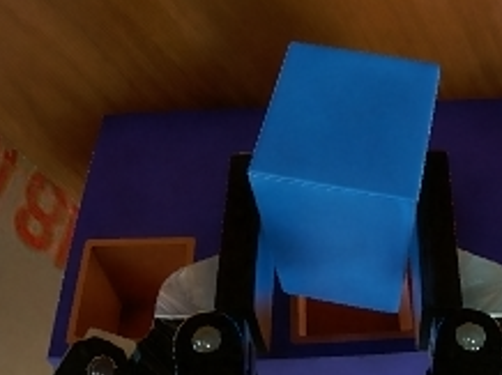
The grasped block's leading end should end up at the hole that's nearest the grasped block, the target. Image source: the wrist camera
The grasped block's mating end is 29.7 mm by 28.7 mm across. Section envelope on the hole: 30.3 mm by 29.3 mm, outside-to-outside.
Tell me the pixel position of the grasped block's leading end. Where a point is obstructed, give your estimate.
(351,249)
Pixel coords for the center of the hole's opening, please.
(352,283)
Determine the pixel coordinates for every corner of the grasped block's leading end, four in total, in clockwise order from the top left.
(309,188), (417,207), (397,315), (282,293)
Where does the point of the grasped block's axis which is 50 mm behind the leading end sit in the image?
(348,145)
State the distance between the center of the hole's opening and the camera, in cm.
18.5 cm
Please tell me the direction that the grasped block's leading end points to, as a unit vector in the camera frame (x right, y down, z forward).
[-0.01, 0.55, 0.84]
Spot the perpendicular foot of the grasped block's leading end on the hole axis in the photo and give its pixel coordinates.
(352,251)
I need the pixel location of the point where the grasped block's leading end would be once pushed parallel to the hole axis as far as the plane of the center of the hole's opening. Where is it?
(352,282)
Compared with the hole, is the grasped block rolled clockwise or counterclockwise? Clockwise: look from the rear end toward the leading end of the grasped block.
clockwise
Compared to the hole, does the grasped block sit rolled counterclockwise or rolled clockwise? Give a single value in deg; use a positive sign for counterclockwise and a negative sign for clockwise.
-14.9
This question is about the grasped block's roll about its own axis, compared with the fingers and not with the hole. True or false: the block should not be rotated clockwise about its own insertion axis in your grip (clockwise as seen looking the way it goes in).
True
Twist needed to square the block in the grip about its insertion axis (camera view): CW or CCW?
CCW
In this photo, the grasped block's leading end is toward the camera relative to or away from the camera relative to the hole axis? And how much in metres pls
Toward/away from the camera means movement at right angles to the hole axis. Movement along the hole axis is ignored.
away, 0.0006 m
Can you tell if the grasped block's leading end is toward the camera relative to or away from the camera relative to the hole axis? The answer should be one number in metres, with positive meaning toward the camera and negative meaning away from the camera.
-0.0006
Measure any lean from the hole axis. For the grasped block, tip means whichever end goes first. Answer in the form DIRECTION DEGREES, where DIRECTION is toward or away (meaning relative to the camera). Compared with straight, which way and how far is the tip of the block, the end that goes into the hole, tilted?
away 11.6
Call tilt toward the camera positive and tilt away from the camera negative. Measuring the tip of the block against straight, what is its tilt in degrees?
-11.6°
